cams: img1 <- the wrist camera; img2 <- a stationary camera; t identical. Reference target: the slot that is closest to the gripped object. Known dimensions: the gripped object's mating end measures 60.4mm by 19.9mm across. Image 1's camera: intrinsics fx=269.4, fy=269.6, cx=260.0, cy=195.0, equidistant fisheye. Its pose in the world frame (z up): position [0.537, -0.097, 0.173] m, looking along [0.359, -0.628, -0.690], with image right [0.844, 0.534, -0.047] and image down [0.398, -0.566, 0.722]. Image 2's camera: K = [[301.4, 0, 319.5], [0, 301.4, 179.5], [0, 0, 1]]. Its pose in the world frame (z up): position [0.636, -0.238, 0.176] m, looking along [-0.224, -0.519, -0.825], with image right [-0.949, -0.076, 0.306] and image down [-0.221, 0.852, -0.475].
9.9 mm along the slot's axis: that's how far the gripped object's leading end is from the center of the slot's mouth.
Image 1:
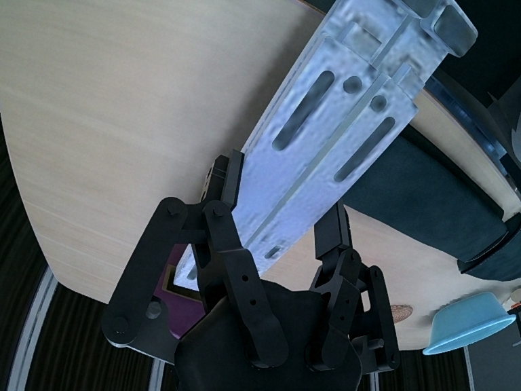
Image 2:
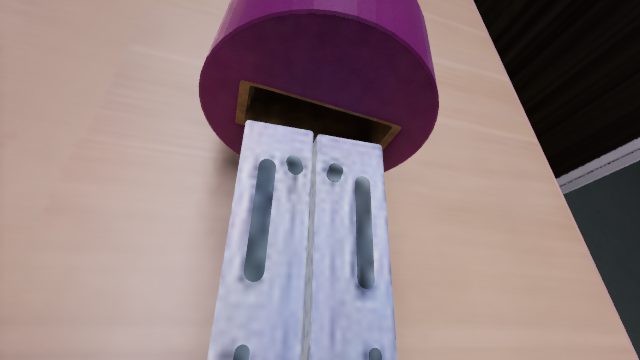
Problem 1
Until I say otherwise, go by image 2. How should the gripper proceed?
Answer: Tilt the gripped object's tail end 3 deg to the left and 5 deg nearer to the camera, pivoting on its leading end. Then guide it straight in.
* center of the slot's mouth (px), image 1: (200, 288)
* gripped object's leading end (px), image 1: (205, 284)
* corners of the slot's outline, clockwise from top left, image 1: (171, 266), (231, 286), (229, 309), (165, 289)
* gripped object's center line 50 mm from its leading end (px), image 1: (224, 259)
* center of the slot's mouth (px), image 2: (317, 124)
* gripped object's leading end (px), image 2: (312, 143)
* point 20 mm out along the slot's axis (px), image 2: (313, 159)
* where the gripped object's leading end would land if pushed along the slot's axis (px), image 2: (314, 126)
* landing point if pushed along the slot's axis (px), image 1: (201, 287)
